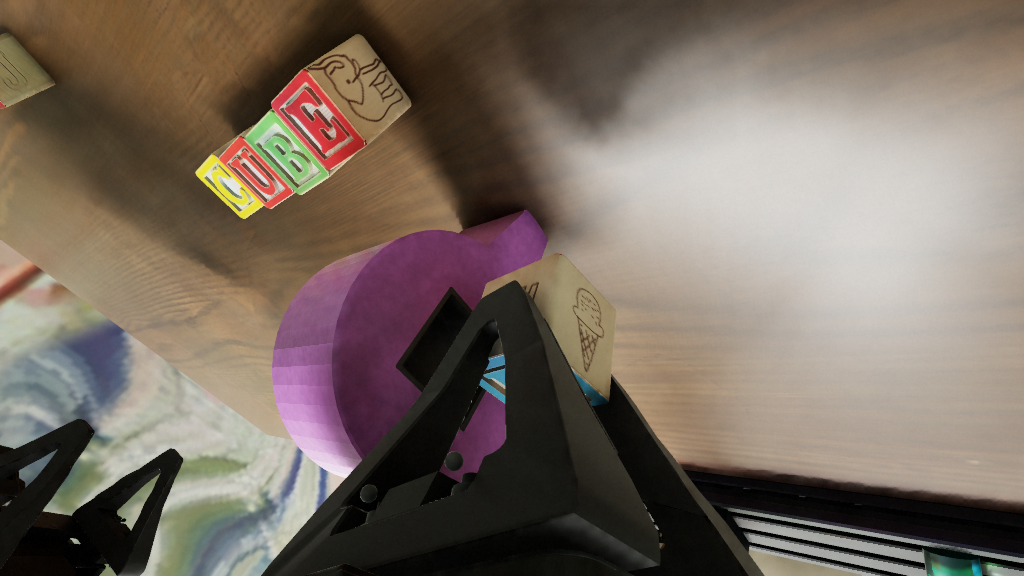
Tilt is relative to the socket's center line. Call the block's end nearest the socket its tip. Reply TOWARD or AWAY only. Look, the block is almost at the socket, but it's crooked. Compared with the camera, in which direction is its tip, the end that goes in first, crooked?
TOWARD

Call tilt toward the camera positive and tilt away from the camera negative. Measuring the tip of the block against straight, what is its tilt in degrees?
+3°

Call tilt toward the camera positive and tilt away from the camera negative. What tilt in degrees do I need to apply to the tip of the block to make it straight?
-3°

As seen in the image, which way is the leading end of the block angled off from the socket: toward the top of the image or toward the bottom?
bottom

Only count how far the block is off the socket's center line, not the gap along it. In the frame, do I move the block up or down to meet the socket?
down

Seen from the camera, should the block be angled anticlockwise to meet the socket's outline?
No

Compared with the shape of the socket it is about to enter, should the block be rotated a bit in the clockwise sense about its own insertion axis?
Yes

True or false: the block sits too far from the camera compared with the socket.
False
